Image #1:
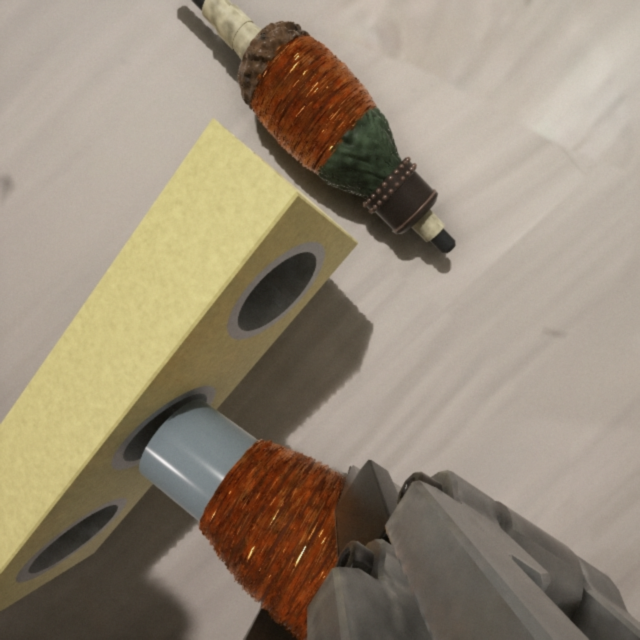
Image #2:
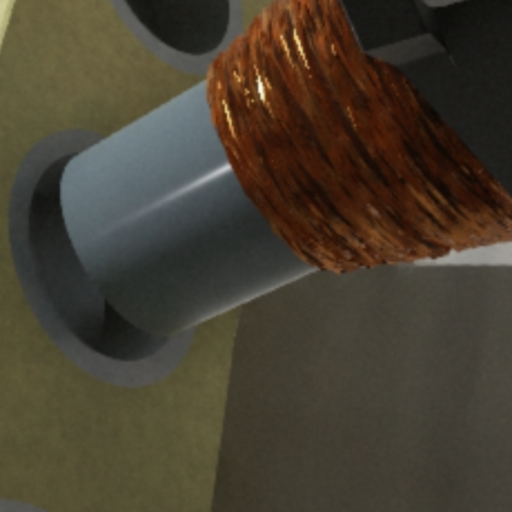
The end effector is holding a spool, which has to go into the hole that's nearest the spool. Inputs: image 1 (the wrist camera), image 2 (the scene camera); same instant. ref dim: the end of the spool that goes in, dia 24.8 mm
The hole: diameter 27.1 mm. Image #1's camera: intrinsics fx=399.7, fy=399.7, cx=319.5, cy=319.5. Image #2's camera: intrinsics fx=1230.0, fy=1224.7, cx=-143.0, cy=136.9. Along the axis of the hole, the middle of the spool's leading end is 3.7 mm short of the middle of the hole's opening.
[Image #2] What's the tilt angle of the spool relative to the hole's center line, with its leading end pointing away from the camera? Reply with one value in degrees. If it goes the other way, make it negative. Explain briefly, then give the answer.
If it were straight, the spool would be seen about 51° from end-on
It's seen about 62° from end-on
Its rear end leans 62 - 51 = 11° away from the camera, so its leading end points toward the camera
Answer: -11

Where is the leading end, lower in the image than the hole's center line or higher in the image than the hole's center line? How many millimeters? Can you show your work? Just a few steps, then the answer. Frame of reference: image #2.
Leading end at (127, 242), hole at (108, 254)
Gap along the axis ≈ 3.7 mm
Pushed straight in, it lands at (105, 250)
Its miss has a component of 4.5 px up in the image
Scale that way ≈ 8.02 px/mm
Offset = 4.5 / 8.02 = 0.6 mm
Answer: 0.6 mm higher
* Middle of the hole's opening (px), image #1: (168, 427)
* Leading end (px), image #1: (174, 436)
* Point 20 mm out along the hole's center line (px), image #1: (211, 480)
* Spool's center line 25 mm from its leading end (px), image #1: (243, 489)
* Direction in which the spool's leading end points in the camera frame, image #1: [-0.83, -0.50, 0.24]
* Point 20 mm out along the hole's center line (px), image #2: (236, 208)
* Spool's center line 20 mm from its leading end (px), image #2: (266, 170)
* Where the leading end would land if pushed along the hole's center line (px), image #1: (167, 426)

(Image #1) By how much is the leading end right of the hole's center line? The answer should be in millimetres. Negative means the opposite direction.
-0.2

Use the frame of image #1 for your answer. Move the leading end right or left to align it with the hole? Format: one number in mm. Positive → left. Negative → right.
-0.2
